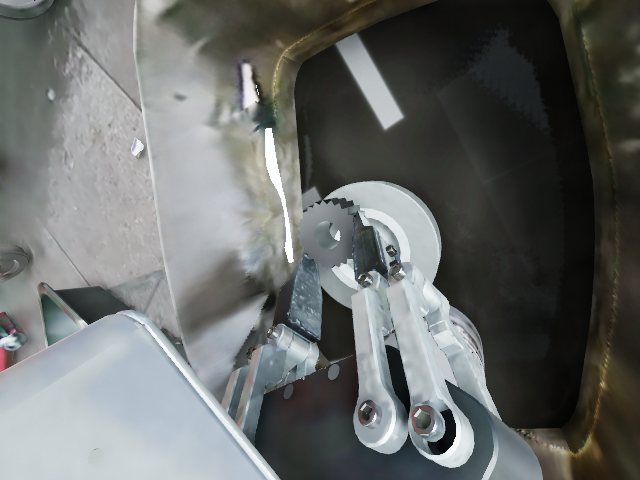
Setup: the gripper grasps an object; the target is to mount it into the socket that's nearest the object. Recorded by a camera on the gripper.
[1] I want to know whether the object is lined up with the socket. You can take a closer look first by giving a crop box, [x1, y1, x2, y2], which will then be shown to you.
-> [260, 150, 480, 370]
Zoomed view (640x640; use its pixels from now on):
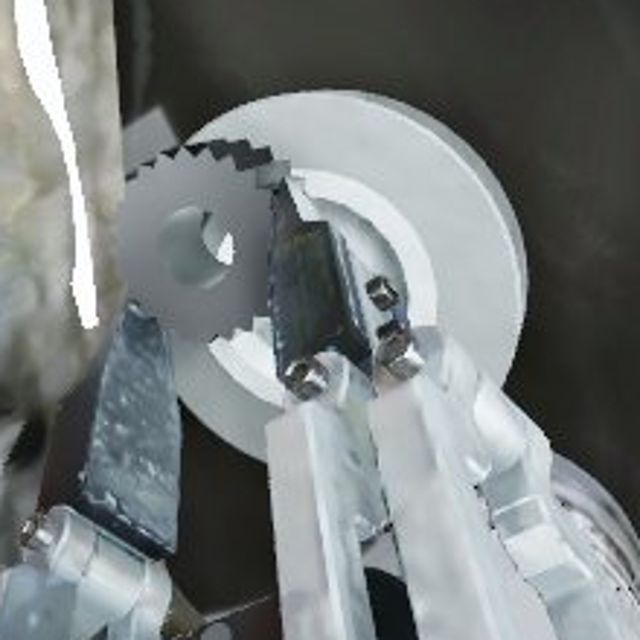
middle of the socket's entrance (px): (305, 295)
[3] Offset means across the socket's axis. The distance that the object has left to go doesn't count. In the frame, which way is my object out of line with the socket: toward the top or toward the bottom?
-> top
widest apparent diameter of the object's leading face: 183 px
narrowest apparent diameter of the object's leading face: 167 px
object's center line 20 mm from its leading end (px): (195, 247)
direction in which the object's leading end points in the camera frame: [0.44, -0.21, 0.87]
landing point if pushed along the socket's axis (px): (239, 227)
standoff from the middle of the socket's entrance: 2 mm
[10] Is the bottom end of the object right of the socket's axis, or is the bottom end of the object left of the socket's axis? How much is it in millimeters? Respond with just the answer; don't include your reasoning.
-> left, 16 mm
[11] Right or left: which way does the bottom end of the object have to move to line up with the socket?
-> right
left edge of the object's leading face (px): (153, 221)
